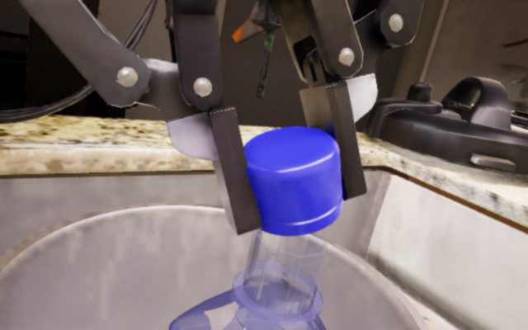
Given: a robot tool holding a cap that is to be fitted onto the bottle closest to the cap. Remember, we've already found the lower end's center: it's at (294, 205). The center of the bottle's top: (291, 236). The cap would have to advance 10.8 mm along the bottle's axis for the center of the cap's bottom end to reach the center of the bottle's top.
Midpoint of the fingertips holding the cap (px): (295, 210)
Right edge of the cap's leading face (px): (343, 205)
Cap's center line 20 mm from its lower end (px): (288, 151)
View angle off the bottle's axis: 64°
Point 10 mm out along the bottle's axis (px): (298, 209)
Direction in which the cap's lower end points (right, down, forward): [0.13, 0.87, 0.48]
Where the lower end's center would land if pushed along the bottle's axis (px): (287, 234)

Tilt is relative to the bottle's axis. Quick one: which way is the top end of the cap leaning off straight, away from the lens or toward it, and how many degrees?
Toward the lens, 16°

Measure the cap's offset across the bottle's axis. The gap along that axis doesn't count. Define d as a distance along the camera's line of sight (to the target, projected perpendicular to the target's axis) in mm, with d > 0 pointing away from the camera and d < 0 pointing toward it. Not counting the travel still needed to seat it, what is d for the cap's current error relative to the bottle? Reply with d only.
1.3

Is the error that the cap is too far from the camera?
Yes
